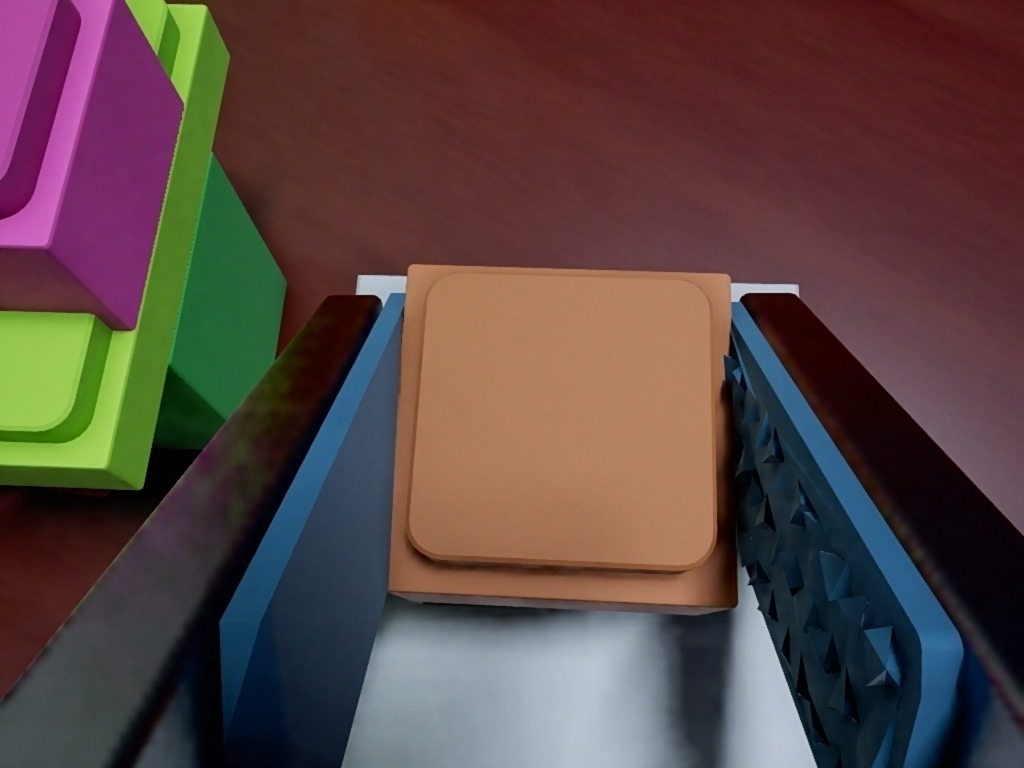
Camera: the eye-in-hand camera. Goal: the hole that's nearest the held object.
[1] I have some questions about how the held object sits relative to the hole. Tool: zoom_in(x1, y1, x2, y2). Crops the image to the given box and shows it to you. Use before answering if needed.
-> zoom_in(340, 208, 900, 768)
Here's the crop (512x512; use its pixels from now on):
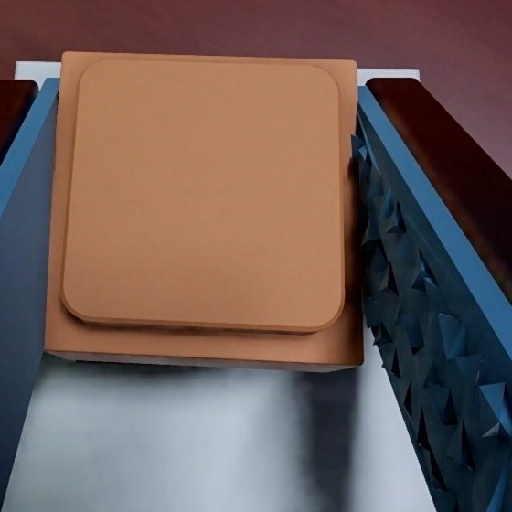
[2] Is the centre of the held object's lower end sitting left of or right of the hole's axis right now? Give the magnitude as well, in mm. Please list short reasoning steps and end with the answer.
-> Bottom at (200, 235), hole at (202, 232)
Gap along the axis ≈ 6.6 mm
Pushed straight in, it lands at (199, 248)
Its miss has a component of 1.3 px left
Scale that way ≈ 7.55 px/mm
Offset = 1.3 / 7.55 = 0.2 mm
Answer: left, 0.2 mm
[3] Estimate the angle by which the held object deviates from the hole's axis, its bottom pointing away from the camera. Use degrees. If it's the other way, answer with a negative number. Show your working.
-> If it were straight, the held object would be seen about 16° from end-on
It's seen about 11° from end-on
Its rear end leans 16 - 11 = 5° closer to the camera, so its bottom points farther from the camera
Answer: +5
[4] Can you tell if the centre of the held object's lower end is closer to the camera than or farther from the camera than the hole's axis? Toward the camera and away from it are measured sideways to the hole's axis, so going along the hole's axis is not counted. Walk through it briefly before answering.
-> Bottom at (200, 235), hole at (202, 232)
Gap along the axis ≈ 6.6 mm
Pushed straight in, it lands at (199, 248)
Its miss has a component of 16.5 px closer to the camera
Scale that way ≈ 7.29 px/mm
Offset = 16.5 / 7.29 = 2.3 mm
Answer: closer
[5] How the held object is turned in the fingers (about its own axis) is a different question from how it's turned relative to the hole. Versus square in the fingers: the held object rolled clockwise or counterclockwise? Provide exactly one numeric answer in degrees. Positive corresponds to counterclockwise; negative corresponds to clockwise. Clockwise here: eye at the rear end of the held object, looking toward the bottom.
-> -2
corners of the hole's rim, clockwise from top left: (81, 110), (328, 116), (339, 371), (61, 361)
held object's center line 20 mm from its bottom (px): (203, 195)
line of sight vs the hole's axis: 16°
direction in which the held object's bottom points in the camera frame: [0.04, 0.29, 0.96]
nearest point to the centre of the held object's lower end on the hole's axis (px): (203, 217)
